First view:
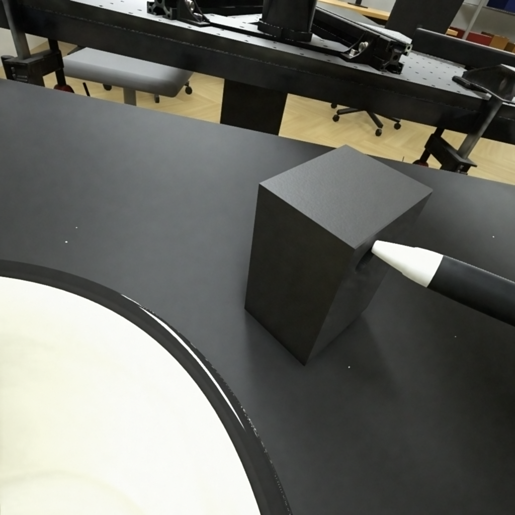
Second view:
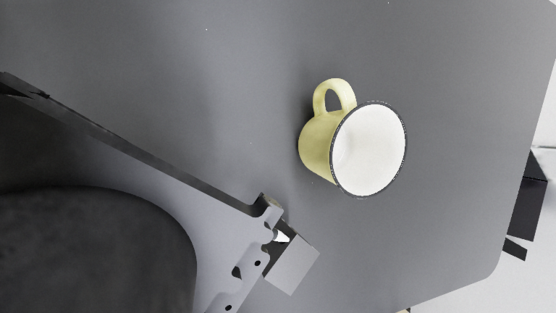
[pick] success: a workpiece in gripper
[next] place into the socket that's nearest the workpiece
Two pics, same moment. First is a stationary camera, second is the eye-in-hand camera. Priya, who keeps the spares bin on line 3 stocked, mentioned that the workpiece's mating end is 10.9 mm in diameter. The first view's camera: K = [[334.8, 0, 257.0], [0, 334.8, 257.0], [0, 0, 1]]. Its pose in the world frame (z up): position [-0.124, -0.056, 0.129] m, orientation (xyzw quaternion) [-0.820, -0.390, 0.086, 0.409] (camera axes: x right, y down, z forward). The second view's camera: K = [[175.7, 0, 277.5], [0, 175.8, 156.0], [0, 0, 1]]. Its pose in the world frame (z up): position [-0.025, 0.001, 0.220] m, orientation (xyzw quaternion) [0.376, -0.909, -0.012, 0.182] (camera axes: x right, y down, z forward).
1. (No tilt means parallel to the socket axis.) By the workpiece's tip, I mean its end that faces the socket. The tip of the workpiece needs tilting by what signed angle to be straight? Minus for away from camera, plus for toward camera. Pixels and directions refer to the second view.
+2.6°
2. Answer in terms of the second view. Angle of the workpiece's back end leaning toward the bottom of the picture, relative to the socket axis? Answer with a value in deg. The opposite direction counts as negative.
+12.7
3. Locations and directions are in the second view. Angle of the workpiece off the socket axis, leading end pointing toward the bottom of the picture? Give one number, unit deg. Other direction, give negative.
-12.7
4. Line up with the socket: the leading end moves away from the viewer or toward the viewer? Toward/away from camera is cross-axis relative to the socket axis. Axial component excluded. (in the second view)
Away
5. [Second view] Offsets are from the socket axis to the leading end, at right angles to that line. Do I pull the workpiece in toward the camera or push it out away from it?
Push it out away from the camera, 9 mm.
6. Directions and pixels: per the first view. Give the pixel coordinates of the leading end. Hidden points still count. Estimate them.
(373, 246)
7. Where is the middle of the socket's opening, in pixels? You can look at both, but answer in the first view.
(366, 259)
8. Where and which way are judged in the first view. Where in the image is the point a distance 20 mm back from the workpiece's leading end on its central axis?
(440, 273)
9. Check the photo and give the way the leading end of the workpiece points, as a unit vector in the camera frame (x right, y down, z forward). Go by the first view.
[-0.83, -0.41, 0.38]
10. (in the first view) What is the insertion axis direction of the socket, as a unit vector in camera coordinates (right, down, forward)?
[-0.68, -0.57, 0.46]
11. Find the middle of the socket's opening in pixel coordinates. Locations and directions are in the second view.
(283, 238)
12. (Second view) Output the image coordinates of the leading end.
(288, 240)
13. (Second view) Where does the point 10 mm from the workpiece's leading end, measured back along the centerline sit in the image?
(281, 237)
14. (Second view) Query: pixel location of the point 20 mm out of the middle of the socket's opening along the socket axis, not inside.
(270, 228)
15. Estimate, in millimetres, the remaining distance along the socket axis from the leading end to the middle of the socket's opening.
1 mm
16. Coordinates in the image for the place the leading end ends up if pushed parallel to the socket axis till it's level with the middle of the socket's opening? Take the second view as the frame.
(289, 240)
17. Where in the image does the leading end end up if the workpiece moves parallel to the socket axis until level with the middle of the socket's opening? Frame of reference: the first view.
(370, 243)
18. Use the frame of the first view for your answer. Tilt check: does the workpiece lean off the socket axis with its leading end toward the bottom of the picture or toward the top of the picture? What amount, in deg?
11.1 degrees down
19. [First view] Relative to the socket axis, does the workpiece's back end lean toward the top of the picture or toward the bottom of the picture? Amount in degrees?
11.1 degrees up
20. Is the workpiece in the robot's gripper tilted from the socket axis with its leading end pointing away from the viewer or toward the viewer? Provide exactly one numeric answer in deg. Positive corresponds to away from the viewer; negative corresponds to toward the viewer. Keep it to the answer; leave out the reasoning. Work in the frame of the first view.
-6.8
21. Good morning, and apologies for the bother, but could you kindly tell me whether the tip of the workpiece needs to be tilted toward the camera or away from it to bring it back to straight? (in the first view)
Away
